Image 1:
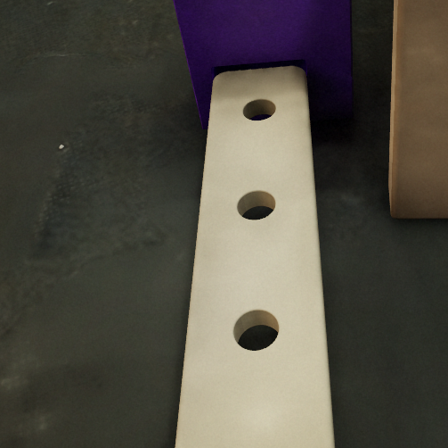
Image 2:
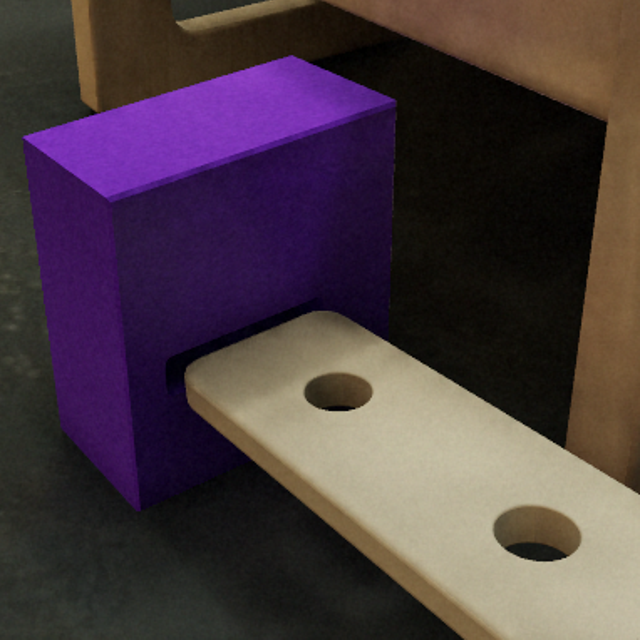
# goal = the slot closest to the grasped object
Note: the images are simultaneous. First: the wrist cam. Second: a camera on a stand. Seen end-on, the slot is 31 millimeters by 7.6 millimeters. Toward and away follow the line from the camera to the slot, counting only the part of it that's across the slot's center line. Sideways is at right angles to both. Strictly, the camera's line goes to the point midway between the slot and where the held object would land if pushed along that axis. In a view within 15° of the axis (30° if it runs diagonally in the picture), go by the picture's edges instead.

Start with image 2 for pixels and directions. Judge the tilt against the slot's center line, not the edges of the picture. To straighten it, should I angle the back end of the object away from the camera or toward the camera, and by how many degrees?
Away from the camera, 2 degrees
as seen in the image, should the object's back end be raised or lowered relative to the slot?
it should be lowered.
